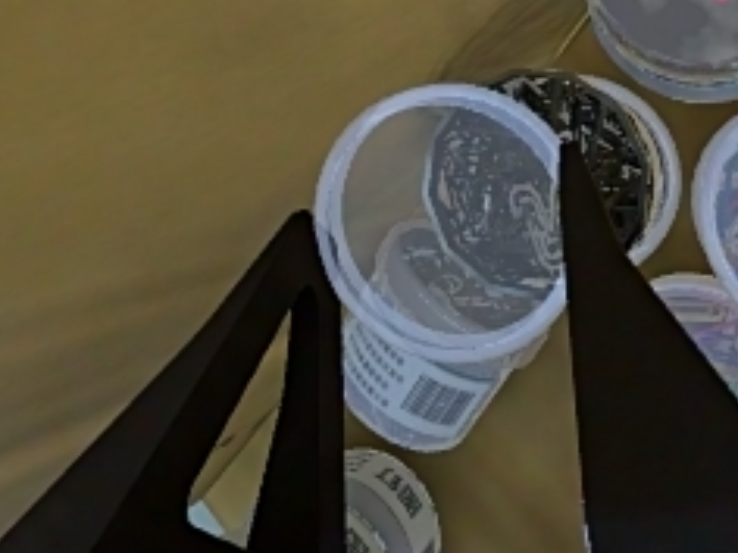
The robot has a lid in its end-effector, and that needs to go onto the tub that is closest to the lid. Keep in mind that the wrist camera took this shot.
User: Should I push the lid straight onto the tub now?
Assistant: Not yet. Swing the lid's tail end 10° toward the top of the picture and 2° further from the camera, pivoting on its leading end. Shift the lid 4 mm toward the top of the picture and 16 mm nearer to the camera. Then guide it straight on.
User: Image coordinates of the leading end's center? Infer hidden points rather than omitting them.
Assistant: (452, 216)
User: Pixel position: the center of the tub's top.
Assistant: (529, 181)
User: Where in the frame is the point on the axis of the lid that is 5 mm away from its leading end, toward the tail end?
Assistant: (446, 222)
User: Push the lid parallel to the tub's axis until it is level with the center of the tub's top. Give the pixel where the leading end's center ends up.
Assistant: (464, 213)
